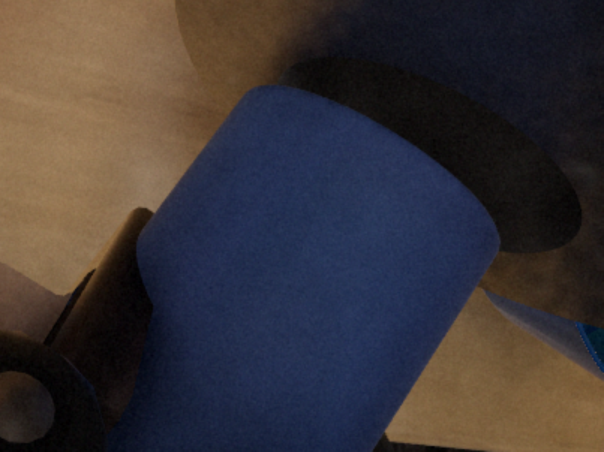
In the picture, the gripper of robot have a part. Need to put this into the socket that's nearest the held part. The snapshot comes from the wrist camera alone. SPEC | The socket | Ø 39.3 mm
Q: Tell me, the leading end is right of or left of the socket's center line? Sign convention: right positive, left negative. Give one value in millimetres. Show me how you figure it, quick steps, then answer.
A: Leading end at [357, 169], socket at [398, 164]
Gap along the axis ≈ 2.9 mm
Pushed straight in, it lands at [368, 153]
Its miss has a component of 31.4 px left
Scale that way ≈ 7.68 px/mm
Offset = 31.4 / 7.68 = 4.1 mm
=> -4.1
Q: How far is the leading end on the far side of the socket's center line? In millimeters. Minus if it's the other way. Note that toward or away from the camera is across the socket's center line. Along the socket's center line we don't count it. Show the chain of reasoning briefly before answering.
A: Leading end at [357, 169], socket at [398, 164]
Gap along the axis ≈ 2.9 mm
Pushed straight in, it lands at [368, 153]
Its miss has a component of 5.8 px farther from the camera
Scale that way ≈ 3.03 px/mm
Offset = 5.8 / 3.03 = 1.9 mm
=> 1.9
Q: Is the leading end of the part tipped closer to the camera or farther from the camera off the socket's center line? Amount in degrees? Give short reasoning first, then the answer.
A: If it were straight, the part would be seen about 69° from end-on
It's seen about 74° from end-on
Its back end leans 74 - 69 = 5° farther from the camera, so its leading end points closer to the camera
=> 5° closer
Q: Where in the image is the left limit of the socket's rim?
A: [275, 93]
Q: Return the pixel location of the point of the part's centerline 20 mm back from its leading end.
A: [274, 289]
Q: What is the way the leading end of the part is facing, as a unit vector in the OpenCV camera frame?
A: [0.59, -0.80, 0.11]
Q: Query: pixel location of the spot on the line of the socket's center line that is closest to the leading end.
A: [387, 181]
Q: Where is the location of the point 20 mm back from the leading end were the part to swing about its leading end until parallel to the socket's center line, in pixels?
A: [276, 290]
